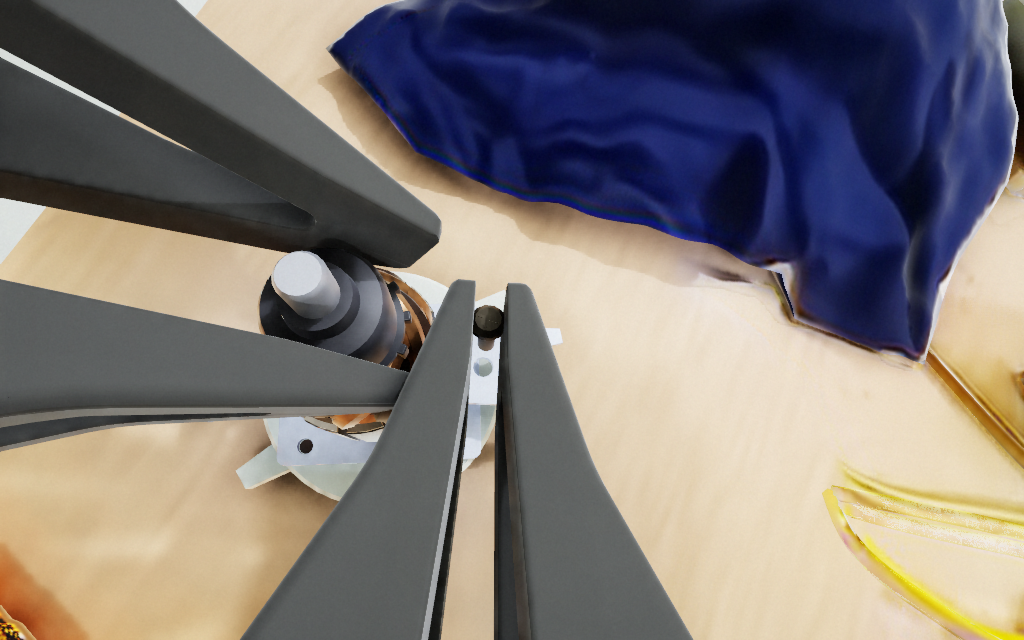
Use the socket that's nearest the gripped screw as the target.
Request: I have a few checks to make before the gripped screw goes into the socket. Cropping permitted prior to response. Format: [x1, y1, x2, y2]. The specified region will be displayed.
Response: [420, 280, 530, 390]
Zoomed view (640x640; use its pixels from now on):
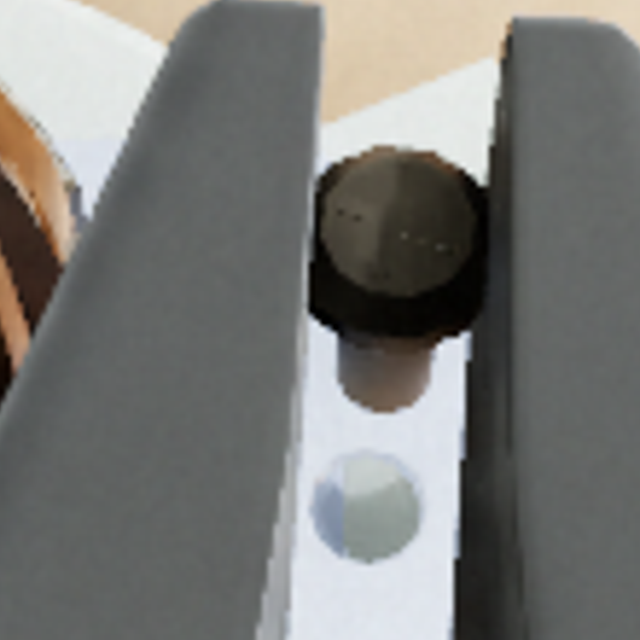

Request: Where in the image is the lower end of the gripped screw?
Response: [383, 375]

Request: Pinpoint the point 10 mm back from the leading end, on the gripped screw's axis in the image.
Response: [398, 223]

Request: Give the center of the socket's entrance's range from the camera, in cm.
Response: 11.7 cm

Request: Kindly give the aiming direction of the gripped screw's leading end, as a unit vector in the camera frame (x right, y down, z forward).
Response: [-0.08, 0.43, 0.90]

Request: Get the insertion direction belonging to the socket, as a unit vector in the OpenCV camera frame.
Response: [-0.09, 0.28, 0.96]

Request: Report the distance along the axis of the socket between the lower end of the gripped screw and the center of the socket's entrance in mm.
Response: Can't tell exactly from nearly end-on: roughly 19 to 32 mm. A side view would help.

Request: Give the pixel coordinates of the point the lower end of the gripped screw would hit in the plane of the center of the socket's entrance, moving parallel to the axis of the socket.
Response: [350, 550]

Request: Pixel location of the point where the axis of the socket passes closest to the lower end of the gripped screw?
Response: [403, 321]

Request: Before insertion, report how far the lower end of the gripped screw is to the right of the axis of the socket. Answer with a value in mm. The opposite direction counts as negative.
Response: -0.6

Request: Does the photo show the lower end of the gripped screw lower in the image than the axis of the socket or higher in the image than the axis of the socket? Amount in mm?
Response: lower, 1.6 mm

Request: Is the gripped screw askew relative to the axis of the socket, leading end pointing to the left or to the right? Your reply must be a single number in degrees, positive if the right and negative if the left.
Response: 0

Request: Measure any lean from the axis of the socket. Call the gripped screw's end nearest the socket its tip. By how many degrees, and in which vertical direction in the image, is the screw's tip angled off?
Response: 9° down

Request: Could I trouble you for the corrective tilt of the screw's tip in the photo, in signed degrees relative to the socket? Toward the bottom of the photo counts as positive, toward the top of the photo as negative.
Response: -9°
